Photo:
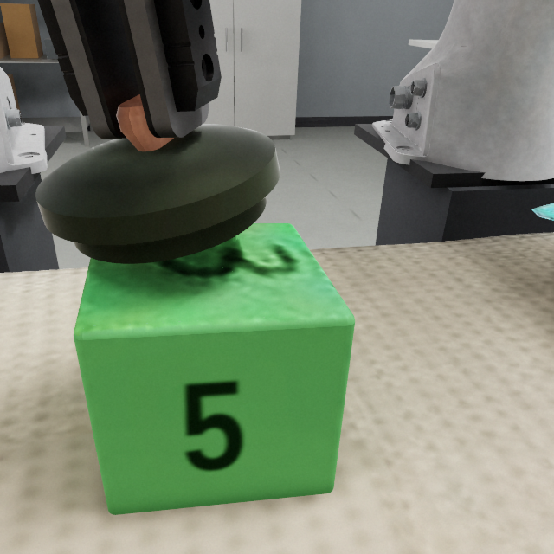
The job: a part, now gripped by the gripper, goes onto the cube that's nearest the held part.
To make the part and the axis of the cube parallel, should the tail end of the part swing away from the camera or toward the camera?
away

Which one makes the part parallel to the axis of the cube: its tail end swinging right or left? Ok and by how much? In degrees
right, 10°

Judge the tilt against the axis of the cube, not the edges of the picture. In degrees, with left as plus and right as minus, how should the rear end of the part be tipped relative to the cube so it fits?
-10°

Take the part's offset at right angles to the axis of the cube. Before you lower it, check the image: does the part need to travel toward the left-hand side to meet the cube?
No

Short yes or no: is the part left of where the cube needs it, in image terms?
Yes

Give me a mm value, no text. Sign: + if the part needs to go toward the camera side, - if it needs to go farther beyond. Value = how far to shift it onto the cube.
9.3

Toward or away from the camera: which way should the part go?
Toward the camera

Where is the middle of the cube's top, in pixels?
(206, 262)

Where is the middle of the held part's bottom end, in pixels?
(171, 212)

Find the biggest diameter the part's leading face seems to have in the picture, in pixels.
197 px

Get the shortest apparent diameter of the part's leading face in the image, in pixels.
79 px

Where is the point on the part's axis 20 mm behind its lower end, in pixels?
(153, 145)

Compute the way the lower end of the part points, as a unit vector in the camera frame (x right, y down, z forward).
[0.13, 0.83, 0.54]

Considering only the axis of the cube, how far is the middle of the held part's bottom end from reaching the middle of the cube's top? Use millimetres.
12.2 mm

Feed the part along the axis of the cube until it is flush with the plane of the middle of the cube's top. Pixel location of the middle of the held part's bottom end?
(174, 249)

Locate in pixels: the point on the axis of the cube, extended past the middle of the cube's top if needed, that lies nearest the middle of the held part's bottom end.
(205, 223)

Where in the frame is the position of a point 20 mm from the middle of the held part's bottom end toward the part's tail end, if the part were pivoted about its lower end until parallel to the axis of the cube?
(166, 143)
